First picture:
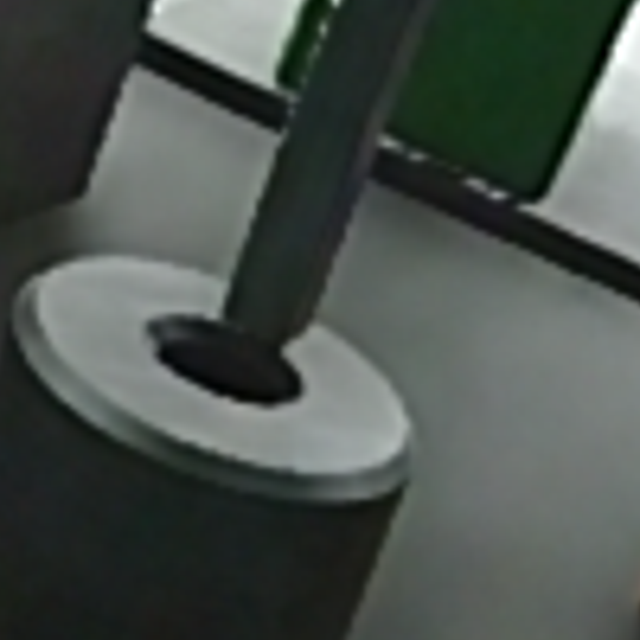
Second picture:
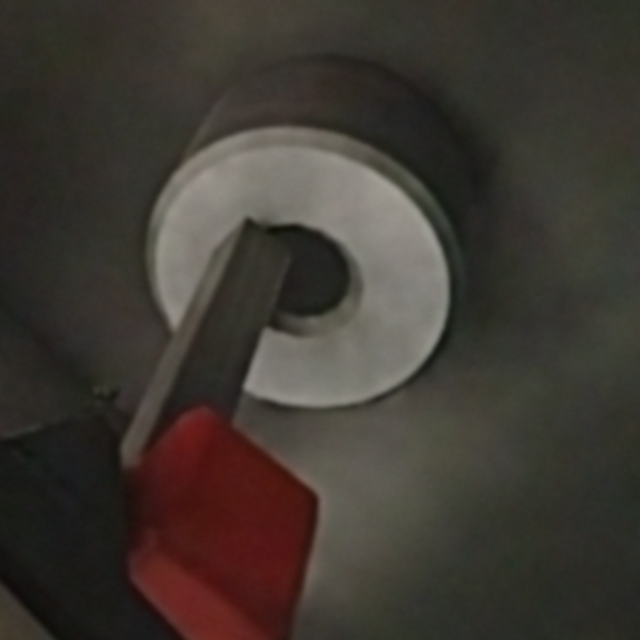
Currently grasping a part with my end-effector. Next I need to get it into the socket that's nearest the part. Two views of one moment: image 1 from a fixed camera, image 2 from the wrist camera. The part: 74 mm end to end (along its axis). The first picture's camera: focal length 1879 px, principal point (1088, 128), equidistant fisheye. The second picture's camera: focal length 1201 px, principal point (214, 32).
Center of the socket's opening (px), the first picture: (223, 359)
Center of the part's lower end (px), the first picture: (262, 327)
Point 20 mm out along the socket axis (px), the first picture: (291, 182)
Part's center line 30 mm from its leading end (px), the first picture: (361, 63)
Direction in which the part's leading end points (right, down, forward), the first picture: [-0.43, 0.89, 0.12]
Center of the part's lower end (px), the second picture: (253, 249)
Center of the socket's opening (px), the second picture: (298, 281)
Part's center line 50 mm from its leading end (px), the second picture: (143, 515)
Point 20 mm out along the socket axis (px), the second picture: (270, 367)
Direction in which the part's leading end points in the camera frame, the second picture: [0.24, -0.35, 0.91]
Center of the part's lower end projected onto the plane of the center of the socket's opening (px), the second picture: (255, 243)
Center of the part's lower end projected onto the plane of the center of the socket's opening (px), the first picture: (257, 341)
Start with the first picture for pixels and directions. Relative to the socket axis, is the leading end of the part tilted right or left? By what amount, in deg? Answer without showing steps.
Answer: Right, 1°
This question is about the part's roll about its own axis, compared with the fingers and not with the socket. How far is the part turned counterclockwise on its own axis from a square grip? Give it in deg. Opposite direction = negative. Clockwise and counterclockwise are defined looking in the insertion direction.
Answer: 12
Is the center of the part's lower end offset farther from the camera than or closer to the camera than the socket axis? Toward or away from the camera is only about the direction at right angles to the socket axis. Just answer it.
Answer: Farther
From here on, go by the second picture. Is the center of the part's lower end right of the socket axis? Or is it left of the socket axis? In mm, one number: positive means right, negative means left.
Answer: -7
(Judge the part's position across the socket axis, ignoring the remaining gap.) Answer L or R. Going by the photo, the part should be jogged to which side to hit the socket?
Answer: R
